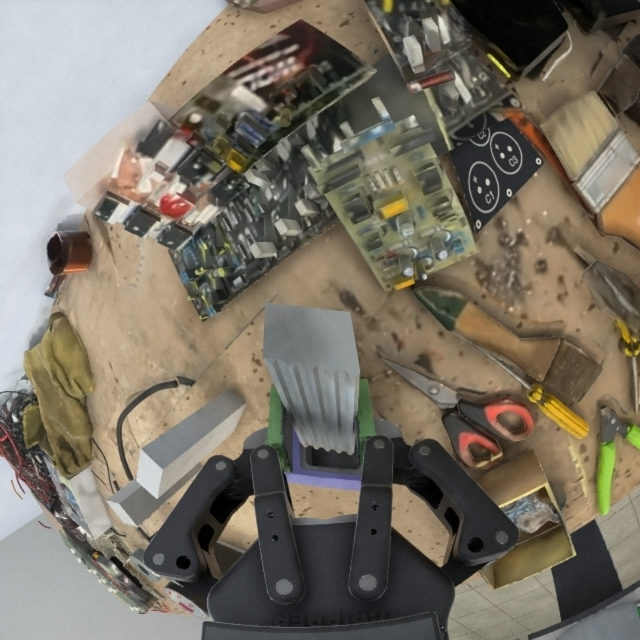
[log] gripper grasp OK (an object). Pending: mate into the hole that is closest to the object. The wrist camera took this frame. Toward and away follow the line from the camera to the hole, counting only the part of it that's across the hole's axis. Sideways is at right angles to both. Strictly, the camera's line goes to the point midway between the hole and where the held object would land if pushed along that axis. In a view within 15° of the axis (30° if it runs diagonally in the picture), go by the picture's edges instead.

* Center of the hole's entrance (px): (330, 448)
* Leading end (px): (325, 430)
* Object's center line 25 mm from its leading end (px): (322, 417)
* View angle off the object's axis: 19°
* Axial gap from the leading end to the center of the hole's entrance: 7.3 mm
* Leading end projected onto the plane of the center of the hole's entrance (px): (328, 435)

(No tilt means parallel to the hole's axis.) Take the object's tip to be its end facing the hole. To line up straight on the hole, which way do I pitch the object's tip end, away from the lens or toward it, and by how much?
Toward the lens, 15°

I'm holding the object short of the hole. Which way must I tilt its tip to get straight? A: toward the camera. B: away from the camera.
A

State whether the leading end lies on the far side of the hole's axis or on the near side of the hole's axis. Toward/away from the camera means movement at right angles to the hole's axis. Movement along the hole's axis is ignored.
Far side

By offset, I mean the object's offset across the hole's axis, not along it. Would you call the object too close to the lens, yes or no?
No

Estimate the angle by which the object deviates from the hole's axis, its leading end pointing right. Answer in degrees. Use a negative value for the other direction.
-6

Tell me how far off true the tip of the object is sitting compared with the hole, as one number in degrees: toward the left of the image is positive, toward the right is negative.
6°
